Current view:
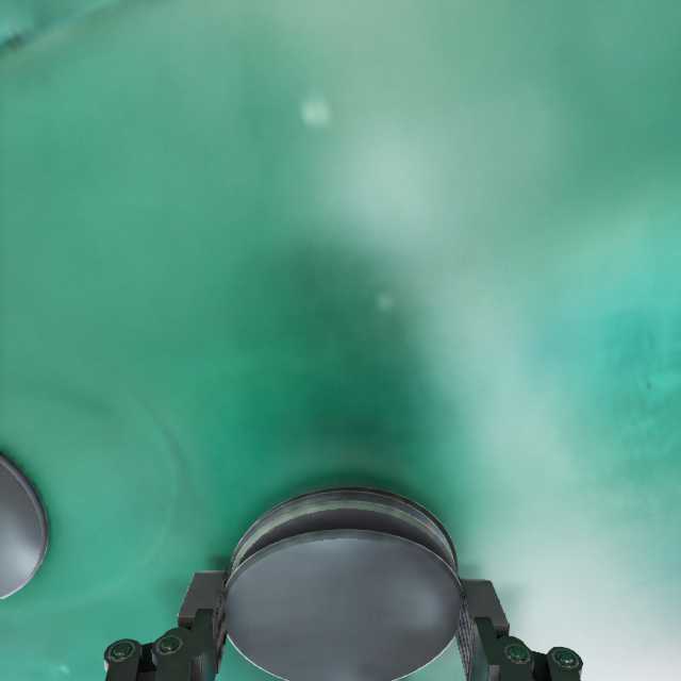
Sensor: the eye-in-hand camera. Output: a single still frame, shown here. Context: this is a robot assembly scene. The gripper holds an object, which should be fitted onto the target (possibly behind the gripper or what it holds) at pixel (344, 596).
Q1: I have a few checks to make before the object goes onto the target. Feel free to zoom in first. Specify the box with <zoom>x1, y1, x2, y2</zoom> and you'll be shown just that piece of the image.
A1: <zoom>160, 301, 540, 681</zoom>
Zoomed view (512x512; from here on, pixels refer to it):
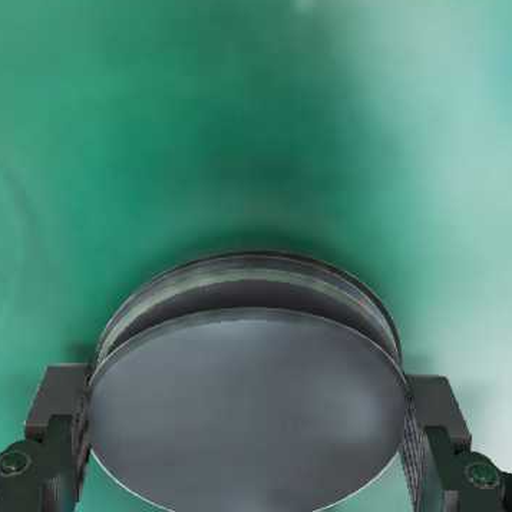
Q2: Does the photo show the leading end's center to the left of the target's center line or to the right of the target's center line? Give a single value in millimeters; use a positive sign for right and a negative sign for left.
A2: -0.5
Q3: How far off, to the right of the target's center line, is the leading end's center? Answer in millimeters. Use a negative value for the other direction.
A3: -0.5
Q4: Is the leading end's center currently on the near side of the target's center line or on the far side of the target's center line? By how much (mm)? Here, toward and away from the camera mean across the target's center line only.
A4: near side, 2.8 mm
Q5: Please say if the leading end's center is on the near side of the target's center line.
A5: yes
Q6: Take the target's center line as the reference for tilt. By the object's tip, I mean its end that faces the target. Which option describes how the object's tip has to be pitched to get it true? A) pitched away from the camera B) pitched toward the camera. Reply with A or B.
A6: A
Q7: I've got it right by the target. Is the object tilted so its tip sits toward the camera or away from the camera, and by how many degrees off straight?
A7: Tip toward the camera, 6°
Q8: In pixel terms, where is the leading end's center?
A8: [246, 417]
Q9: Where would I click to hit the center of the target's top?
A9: [249, 398]
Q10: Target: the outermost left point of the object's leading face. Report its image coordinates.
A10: [84, 421]
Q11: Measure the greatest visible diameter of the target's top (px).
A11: 310 px
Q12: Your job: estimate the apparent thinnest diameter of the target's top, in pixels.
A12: 226 px
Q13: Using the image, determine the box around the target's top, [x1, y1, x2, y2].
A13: [94, 276, 404, 502]
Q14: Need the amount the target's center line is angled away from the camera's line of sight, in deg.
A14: 48 degrees
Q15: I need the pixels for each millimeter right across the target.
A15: 4.9
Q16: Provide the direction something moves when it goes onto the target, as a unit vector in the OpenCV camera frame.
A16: [-0.02, -0.42, 0.91]
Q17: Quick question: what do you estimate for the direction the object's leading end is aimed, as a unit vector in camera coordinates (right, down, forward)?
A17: [-0.02, -0.51, 0.86]
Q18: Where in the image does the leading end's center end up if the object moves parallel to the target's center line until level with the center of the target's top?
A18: [246, 388]
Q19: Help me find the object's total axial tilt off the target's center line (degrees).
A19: 6 degrees
